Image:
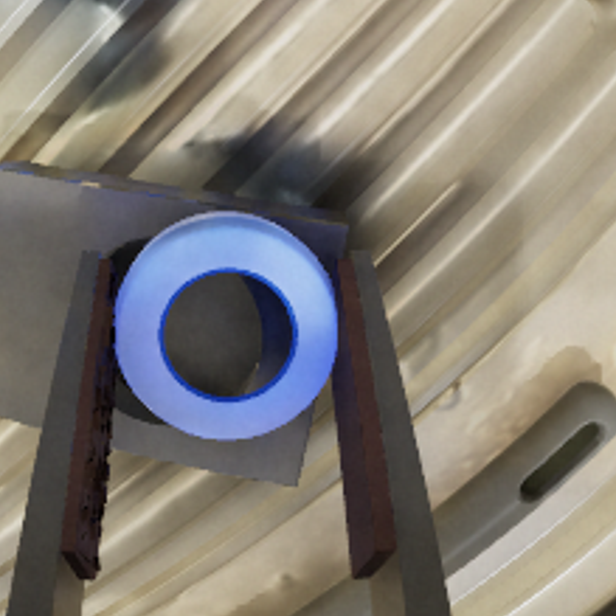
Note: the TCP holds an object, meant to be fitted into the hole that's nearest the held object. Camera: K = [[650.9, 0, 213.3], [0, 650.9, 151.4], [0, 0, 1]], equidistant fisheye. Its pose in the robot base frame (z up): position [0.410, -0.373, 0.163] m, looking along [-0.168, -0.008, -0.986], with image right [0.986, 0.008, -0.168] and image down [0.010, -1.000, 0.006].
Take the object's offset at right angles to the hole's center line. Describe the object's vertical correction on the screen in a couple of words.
Move it down

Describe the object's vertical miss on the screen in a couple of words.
Too far up

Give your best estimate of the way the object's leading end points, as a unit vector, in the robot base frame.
[-0.18, -0.09, -0.98]

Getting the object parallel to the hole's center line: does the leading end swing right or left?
Right

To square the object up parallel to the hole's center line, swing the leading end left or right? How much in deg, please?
Right, 10°

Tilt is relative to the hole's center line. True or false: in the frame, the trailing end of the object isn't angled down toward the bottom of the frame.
True

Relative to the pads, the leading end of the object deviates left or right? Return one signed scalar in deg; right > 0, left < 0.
-1

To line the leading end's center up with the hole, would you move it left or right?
Left

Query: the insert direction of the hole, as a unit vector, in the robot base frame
[0.00, 0.00, -1.00]

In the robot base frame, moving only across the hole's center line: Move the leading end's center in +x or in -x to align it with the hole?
-x

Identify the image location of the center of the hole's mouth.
(162, 335)

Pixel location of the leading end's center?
(224, 317)

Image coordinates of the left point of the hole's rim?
(69, 328)

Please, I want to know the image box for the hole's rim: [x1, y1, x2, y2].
[69, 237, 262, 425]

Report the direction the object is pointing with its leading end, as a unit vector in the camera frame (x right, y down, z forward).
[-0.01, 0.09, 1.00]

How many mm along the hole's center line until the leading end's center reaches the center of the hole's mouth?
7.3 mm

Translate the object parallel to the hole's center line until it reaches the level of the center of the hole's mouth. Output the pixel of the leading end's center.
(229, 308)

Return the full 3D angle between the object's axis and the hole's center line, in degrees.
12°
